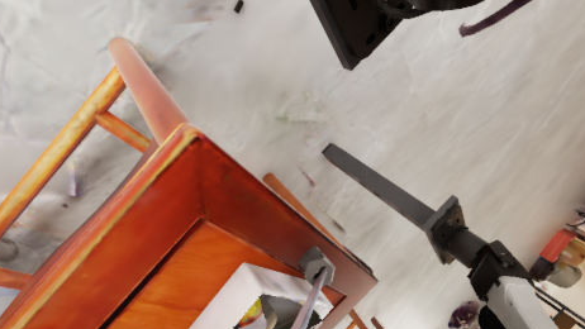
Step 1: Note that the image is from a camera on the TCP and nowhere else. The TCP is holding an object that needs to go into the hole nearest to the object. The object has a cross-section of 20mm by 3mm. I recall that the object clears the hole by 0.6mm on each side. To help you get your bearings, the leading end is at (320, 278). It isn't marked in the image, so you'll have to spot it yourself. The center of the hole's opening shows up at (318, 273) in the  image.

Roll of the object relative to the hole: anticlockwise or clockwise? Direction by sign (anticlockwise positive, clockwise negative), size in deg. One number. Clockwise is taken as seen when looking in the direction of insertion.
5
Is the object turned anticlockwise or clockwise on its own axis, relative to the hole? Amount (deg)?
5° anticlockwise
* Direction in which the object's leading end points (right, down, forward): [0.05, 0.06, 1.00]
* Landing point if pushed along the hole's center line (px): (320, 278)
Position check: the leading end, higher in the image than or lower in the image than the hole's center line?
Lower
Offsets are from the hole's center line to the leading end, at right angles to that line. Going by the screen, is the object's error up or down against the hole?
The error is down on the screen.
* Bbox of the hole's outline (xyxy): [310, 265, 326, 281]
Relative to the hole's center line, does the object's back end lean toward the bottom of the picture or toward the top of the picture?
Down
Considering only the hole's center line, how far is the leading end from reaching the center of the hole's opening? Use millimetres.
Unclear from nearly end-on: about 0 to 25 mm. A side view would help.
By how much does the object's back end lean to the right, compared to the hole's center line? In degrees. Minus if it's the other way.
3
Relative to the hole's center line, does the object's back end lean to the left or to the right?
Right
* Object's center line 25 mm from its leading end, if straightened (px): (317, 280)
